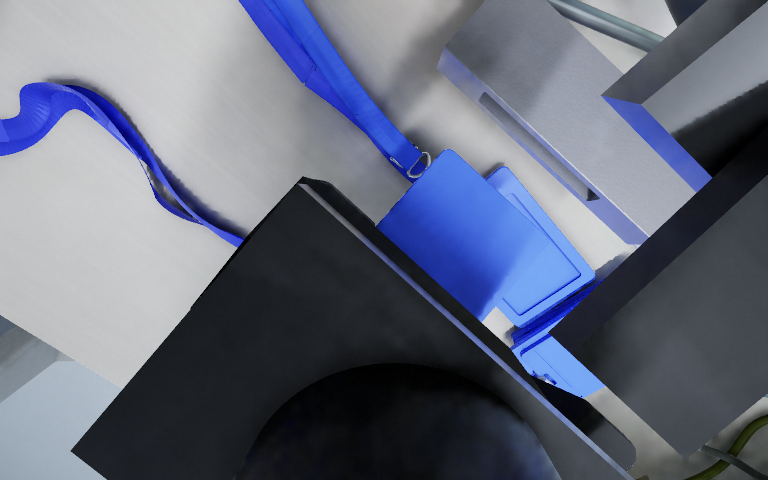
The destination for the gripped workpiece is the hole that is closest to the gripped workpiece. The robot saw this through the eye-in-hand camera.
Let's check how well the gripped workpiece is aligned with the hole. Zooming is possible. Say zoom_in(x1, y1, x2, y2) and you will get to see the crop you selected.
zoom_in(420, 0, 700, 280)
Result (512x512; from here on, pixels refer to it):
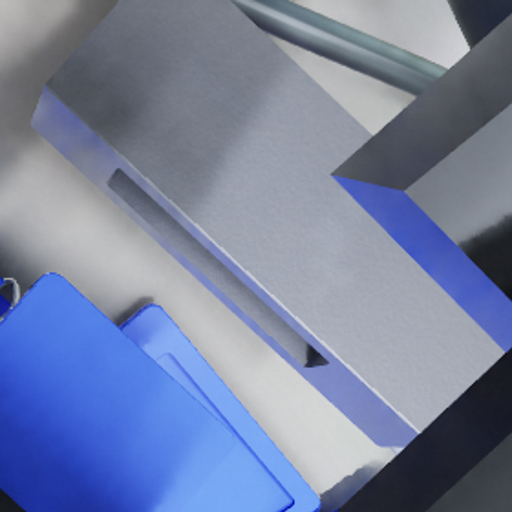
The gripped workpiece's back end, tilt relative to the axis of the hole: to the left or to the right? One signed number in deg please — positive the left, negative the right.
0
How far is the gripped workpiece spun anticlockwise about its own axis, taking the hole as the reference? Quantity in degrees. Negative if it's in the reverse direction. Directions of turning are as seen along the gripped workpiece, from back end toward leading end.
-1
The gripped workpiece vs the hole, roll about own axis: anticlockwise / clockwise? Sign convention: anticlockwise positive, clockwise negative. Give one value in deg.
-1
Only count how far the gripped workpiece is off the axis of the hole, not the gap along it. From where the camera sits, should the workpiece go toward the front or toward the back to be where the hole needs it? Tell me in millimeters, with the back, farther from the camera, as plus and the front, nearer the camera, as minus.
-1.6 mm
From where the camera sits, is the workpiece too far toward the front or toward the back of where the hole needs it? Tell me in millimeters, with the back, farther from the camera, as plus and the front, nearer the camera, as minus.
+1.6 mm
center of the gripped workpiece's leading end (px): (144, 354)
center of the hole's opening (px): (215, 271)
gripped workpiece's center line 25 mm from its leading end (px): (83, 424)
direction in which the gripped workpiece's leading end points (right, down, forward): [0.66, -0.75, 0.02]
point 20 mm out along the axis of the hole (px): (165, 327)
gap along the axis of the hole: 28.4 mm
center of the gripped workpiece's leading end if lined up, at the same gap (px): (144, 351)
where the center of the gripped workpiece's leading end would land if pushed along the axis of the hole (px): (215, 275)
